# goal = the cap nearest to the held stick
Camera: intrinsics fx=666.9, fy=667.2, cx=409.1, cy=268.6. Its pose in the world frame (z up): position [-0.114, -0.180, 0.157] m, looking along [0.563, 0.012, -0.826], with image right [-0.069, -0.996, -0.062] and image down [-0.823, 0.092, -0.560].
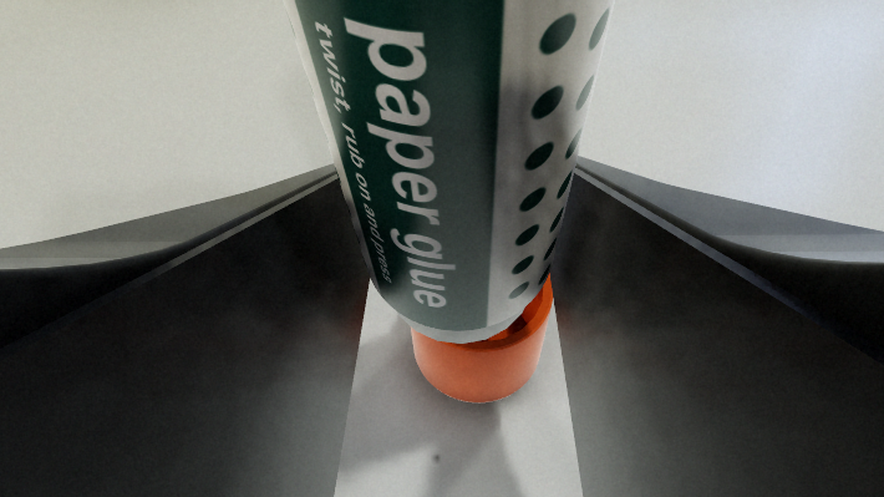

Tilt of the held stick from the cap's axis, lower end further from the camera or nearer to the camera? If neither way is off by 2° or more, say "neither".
Further
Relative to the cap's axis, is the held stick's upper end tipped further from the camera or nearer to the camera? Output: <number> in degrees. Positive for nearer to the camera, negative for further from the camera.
+8
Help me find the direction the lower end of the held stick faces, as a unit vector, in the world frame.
[0.13, -0.03, -0.99]
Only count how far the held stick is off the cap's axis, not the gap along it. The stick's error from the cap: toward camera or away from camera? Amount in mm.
Toward camera, 11.8 mm.
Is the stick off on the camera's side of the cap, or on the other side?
the camera's side
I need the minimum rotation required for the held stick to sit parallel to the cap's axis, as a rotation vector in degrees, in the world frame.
[2, 7, 0]
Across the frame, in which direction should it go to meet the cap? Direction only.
right
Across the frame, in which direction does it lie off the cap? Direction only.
left
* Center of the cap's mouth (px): [479, 285]
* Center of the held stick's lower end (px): [459, 274]
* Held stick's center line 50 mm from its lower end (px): [450, 36]
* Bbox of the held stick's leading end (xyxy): [386, 211, 532, 343]
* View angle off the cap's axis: 33°
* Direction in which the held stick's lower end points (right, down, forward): [0.08, 0.45, 0.89]
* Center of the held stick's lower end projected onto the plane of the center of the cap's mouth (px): [459, 338]
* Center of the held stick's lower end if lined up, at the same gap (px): [482, 216]
